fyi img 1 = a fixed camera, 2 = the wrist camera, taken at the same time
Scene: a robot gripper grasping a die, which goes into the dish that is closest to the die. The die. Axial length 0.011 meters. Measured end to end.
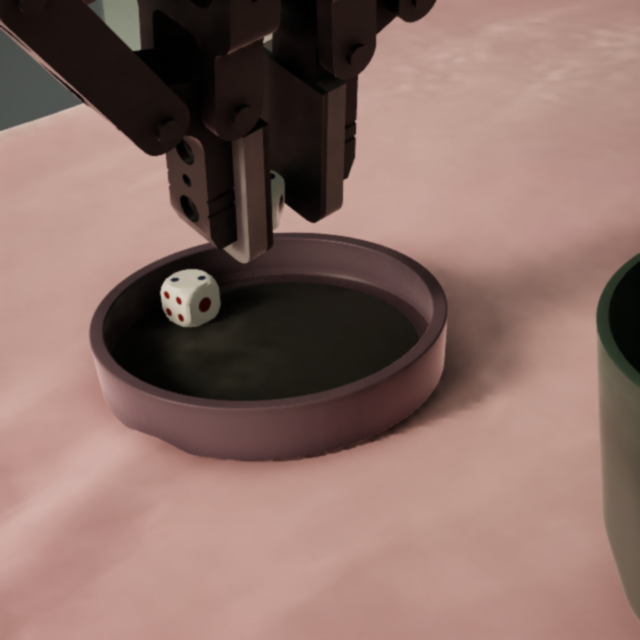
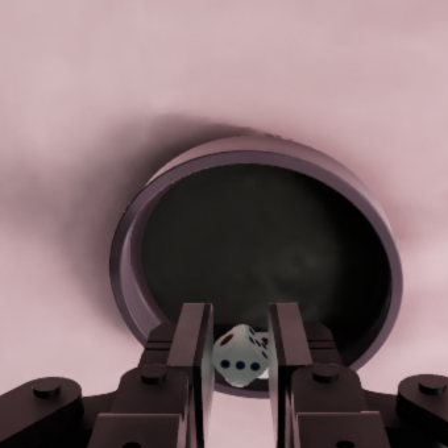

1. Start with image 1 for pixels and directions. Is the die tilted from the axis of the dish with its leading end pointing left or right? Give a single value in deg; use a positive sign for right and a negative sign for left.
-3.1
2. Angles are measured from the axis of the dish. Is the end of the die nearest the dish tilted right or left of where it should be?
left
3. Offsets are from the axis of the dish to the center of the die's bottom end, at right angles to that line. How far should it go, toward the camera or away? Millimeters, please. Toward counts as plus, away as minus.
+1 mm
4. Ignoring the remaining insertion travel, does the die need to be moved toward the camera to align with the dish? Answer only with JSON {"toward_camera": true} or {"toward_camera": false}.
{"toward_camera": true}
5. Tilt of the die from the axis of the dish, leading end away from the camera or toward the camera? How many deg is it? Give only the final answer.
away, 15.7°
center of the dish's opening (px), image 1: (267, 312)
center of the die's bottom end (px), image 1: (257, 218)
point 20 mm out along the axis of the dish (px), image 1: (260, 235)
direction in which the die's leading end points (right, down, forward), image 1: [-0.01, 0.71, 0.70]
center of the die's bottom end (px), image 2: (241, 346)
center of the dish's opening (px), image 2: (253, 290)
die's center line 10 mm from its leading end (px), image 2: (240, 364)
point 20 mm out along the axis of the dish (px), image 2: (243, 334)
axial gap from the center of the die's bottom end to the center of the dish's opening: 24 mm
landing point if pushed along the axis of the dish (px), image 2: (252, 292)
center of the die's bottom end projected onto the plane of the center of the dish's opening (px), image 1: (266, 310)
